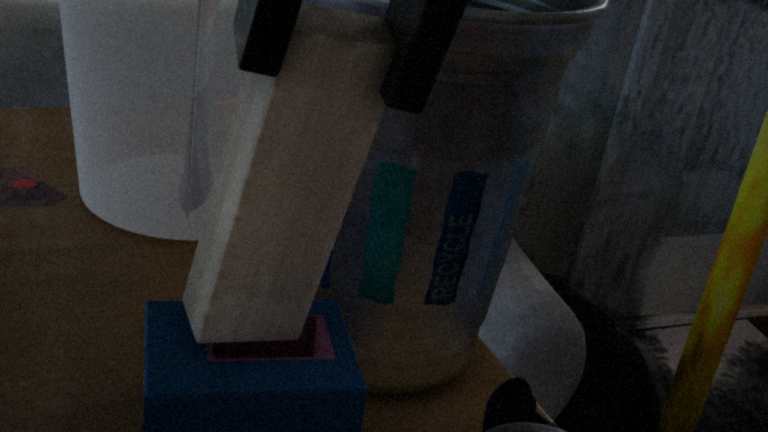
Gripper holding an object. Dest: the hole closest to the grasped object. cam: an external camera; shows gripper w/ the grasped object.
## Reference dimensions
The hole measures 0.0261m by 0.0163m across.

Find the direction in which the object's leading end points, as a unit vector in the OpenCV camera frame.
[-0.32, 0.81, 0.50]
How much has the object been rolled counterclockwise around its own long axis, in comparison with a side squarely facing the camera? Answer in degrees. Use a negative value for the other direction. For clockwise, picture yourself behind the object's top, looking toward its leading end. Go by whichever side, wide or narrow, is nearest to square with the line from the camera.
27
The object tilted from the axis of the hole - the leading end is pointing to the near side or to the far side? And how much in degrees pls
6 degrees to the far side
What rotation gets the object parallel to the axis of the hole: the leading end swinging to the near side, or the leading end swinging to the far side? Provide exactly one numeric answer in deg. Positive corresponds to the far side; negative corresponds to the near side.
-6
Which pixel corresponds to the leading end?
[240, 320]
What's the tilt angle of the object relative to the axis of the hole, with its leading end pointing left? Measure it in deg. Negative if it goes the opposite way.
10
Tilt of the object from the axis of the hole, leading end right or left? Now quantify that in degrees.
10 degrees left
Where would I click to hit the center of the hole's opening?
[268, 336]
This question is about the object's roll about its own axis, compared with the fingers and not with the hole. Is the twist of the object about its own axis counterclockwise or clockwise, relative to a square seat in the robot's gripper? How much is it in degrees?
13 degrees counterclockwise
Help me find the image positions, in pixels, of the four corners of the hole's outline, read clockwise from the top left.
[209, 317], [317, 316], [329, 356], [213, 358]
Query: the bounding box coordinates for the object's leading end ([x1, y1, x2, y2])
[181, 299, 299, 344]
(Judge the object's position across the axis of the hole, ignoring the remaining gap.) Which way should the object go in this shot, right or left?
It should go right.
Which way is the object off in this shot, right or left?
It's off to the left.
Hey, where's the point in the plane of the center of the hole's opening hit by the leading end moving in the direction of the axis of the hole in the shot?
[239, 335]
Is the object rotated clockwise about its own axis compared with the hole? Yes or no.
No
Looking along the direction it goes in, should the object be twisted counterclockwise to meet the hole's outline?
No.
